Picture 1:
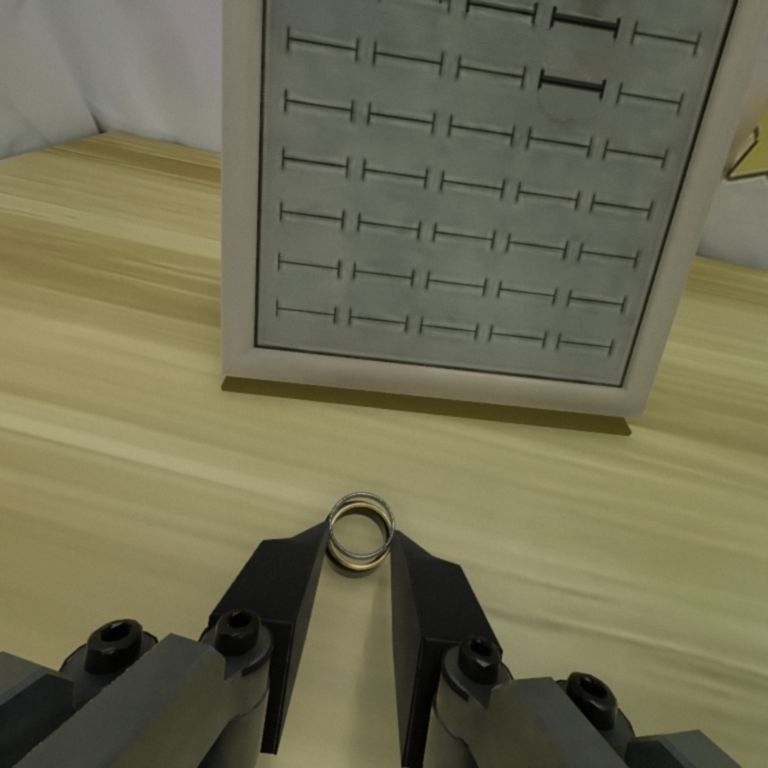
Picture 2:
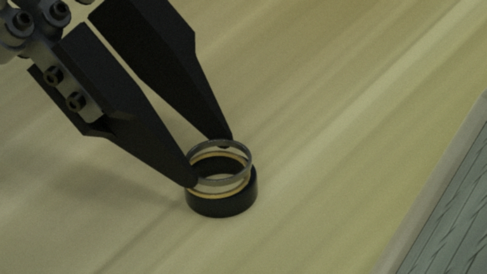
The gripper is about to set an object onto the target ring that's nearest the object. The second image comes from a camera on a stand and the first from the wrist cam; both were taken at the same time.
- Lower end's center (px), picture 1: (361,525)
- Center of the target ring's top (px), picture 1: (361,532)
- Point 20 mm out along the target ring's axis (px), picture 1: (367,504)
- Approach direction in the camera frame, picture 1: [-0.13, 0.69, 0.71]
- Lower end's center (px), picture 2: (218,165)
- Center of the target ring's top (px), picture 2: (215,172)
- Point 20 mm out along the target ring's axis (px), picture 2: (210,121)
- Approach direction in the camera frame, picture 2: [0.06, 0.78, 0.62]
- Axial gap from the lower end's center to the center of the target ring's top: 3 mm
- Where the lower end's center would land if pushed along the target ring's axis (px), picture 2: (219,172)
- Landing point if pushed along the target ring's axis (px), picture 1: (360,529)
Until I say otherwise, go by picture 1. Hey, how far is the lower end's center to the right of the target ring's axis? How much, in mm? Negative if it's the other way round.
0
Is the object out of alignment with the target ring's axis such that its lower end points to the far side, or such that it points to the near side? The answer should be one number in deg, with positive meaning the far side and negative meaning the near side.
1
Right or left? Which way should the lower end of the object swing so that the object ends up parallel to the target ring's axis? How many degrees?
0°
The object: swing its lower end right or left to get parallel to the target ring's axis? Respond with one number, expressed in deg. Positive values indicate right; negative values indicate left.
0
